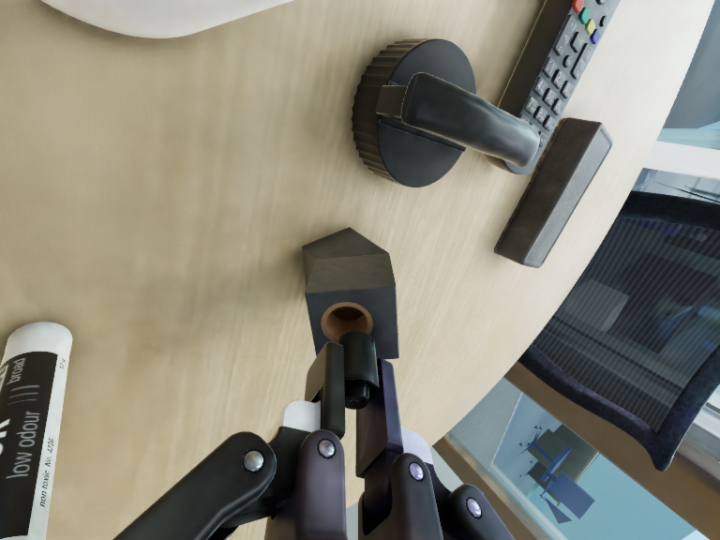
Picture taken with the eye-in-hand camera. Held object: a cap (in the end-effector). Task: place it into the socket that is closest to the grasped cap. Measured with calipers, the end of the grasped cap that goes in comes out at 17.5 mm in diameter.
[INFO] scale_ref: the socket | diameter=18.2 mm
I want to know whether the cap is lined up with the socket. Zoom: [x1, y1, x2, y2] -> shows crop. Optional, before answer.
[290, 270, 460, 440]
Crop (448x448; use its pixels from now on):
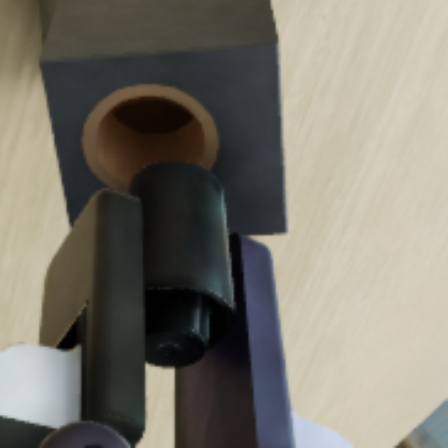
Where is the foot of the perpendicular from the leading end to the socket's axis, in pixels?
(148, 163)
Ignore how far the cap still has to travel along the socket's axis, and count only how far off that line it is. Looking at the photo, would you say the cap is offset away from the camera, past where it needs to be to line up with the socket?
Yes
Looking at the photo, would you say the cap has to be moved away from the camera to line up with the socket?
No
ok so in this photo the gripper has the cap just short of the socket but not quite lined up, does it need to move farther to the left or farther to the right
farther to the left
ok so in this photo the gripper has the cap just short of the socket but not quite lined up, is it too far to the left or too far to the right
too far to the right
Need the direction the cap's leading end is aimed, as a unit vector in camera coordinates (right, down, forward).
[0.02, -0.61, 0.79]
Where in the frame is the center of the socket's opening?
(150, 143)
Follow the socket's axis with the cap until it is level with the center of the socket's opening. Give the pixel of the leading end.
(175, 171)
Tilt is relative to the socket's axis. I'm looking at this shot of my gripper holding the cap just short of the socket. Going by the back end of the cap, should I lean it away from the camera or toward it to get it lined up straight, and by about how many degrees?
Toward the camera, 13°
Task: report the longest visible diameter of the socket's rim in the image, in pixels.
110 px
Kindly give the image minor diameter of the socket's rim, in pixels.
92 px
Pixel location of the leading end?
(175, 192)
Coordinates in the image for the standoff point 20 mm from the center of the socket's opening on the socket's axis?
(144, 224)
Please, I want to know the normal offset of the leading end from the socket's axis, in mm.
7 mm
